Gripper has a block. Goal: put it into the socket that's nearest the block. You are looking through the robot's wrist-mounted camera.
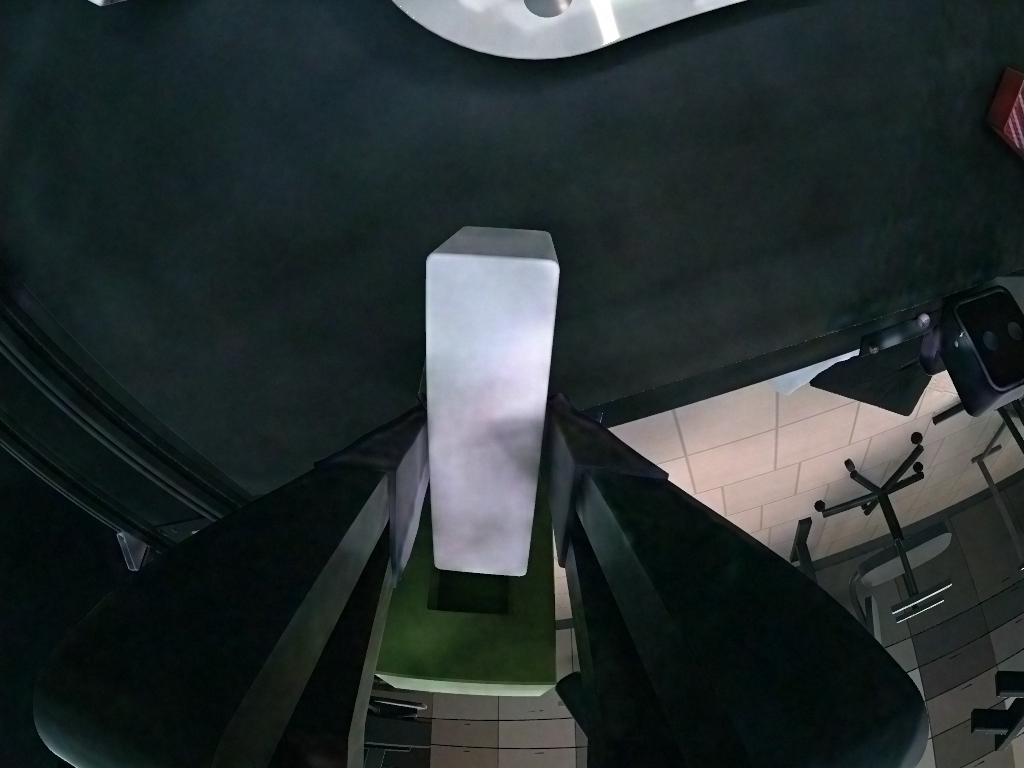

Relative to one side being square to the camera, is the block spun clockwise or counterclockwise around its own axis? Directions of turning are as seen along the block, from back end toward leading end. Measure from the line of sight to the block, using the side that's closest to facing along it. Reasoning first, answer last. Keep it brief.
Across its leading end, its midline runs from (446, 516) to (527, 523)
Square to the camera, that would run from (446, 518) to (527, 521)
So it's rolled about 3° clockwise
So: Clockwise

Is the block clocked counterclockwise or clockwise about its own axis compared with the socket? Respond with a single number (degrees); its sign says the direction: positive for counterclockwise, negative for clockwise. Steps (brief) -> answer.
Across its leading end, its midline runs from (446, 516) to (527, 523)
Matched to the socket, that would run from (446, 518) to (527, 522)
So it's rolled about 3° clockwise
So: -3

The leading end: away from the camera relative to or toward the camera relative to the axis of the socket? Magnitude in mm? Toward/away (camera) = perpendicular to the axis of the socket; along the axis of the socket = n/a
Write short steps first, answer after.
Leading end at (486, 520), socket at (474, 545)
Gap along the axis ≈ 8.4 mm
Pushed straight in, it lands at (486, 534)
Its miss has a component of 11.6 px away from the camera
Scale that way ≈ 3.39 px/mm
Offset = 11.6 / 3.39 = 3.4 mm
So: 3.4 mm away

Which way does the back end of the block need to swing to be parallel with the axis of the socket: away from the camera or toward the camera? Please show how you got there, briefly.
Leading end at (486, 520)
50 mm back along its center line: (495, 330)
If it were straight, that would be at (494, 385)
The difference has a component of 68.2 px away from the camera
At about 3.77 px/mm, that's 68.2 / 3.77 = 18.1 mm
Its back end leans asin(18.1 / 50) = 21° that way, so its leading end points toward the camera
So: Toward

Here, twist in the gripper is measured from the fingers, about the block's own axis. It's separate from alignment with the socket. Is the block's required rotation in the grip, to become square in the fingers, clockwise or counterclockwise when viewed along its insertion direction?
Counterclockwise

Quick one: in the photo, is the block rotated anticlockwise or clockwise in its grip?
It's rotated clockwise in its grip.

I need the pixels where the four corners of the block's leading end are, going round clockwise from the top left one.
(456, 474), (528, 480), (526, 577), (434, 569)

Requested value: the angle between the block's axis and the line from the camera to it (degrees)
47

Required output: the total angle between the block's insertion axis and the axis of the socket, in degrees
21
